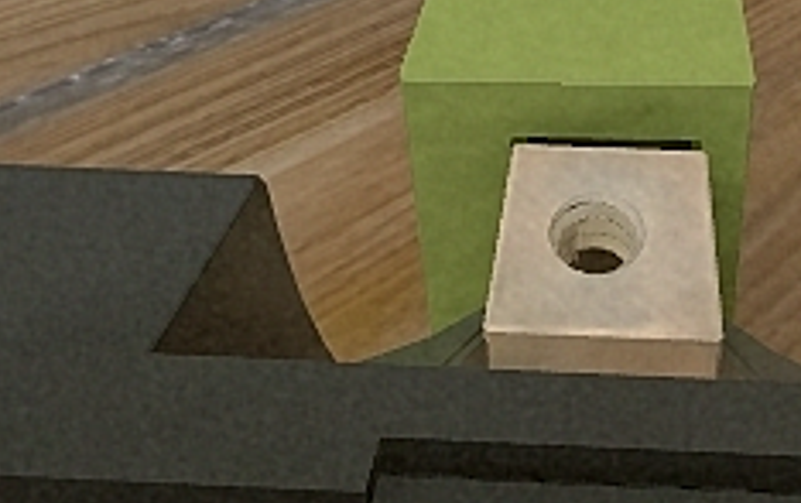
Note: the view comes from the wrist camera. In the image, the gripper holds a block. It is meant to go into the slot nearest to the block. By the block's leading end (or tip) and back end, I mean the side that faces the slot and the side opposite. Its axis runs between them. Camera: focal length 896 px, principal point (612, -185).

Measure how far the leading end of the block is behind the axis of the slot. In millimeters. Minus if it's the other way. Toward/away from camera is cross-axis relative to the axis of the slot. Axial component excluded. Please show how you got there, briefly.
Leading end at (605, 281), slot at (606, 274)
Gap along the axis ≈ 5.7 mm
Pushed straight in, it lands at (606, 252)
Its miss has a component of 22.5 px toward the viewer
Scale that way ≈ 4.05 px/mm
Offset = 22.5 / 4.05 = 5.6 mm
Final answer: -5.6
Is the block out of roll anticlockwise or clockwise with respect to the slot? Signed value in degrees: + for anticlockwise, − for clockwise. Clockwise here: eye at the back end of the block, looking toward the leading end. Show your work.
Across its leading end, its midline runs from (517, 278) to (693, 285)
Matched to the slot, that would run from (517, 279) to (693, 283)
So it's rolled about 2° clockwise
Final answer: -2
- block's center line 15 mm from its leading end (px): (602, 370)
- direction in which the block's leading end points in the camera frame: [0.02, -0.43, 0.90]
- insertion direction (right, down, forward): [0.03, -0.41, 0.91]
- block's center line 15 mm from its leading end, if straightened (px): (602, 369)
